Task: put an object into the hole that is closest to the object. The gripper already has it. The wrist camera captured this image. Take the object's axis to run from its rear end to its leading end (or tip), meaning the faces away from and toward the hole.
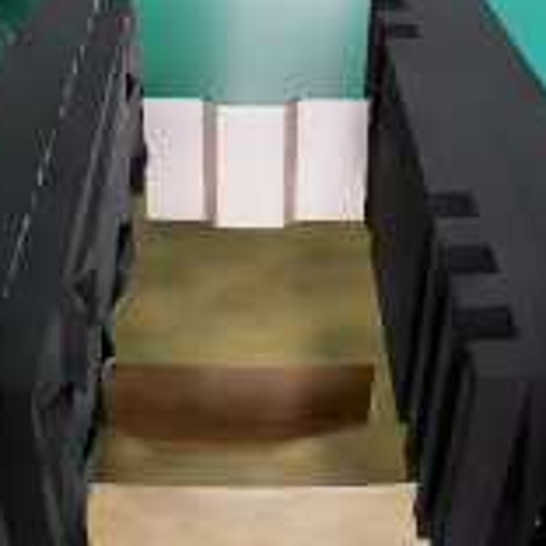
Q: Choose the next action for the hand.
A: Shift the object 2.6 mm to the left and 7.7 mm nearer to the camera. Then push it straight in.

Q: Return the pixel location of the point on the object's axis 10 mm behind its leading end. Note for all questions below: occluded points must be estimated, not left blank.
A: x=261, y=97

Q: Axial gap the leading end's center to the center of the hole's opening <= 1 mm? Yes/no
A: no

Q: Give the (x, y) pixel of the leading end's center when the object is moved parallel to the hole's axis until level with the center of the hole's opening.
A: x=258, y=338
